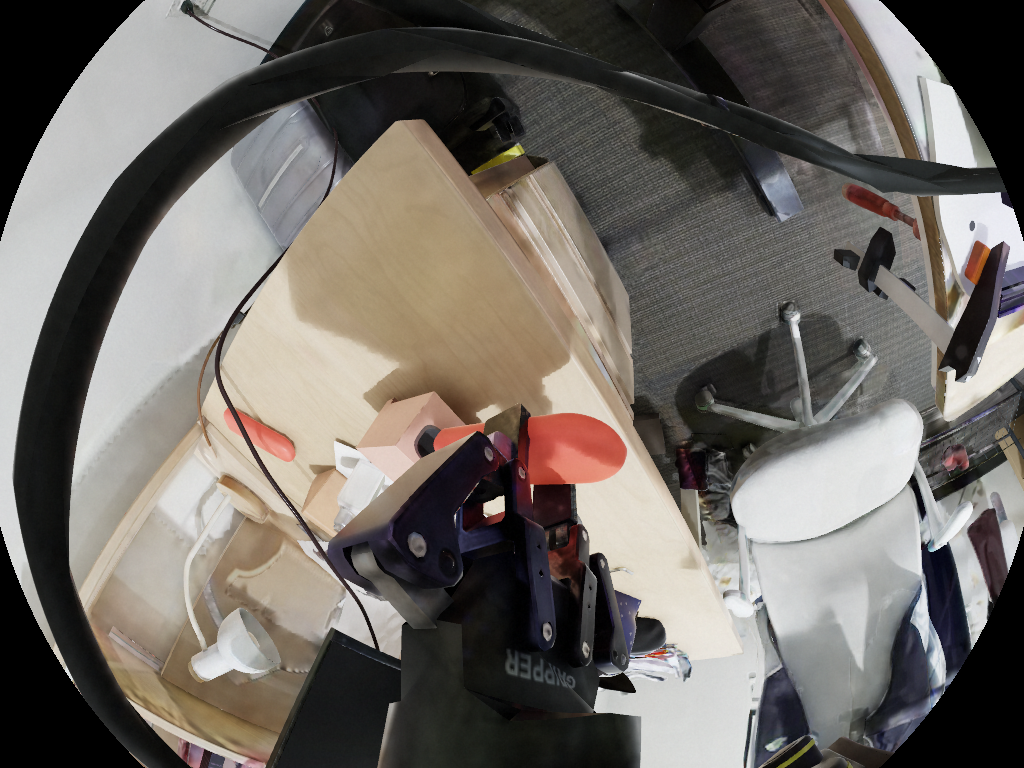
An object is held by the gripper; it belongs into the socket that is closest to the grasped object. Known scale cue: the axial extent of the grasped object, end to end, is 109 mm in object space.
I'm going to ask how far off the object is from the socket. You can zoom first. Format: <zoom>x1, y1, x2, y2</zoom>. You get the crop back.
<zoom>350, 250, 670, 570</zoom>
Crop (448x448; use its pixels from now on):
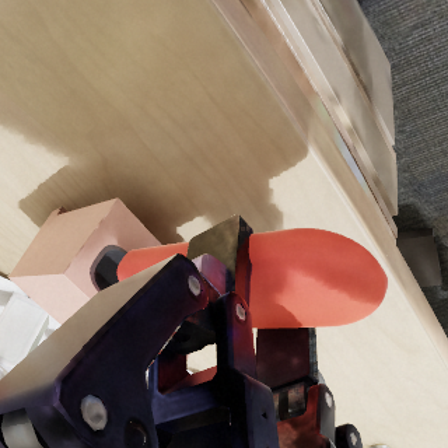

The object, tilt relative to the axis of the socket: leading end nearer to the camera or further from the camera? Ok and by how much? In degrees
0°
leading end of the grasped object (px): (153, 289)
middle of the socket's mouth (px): (133, 291)
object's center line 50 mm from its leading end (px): (235, 285)
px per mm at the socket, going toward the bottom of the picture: 2.2
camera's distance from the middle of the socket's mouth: 23.3 cm
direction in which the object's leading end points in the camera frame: [-0.70, 0.17, 0.69]
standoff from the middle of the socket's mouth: 13 mm
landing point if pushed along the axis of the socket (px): (136, 289)
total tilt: 1°
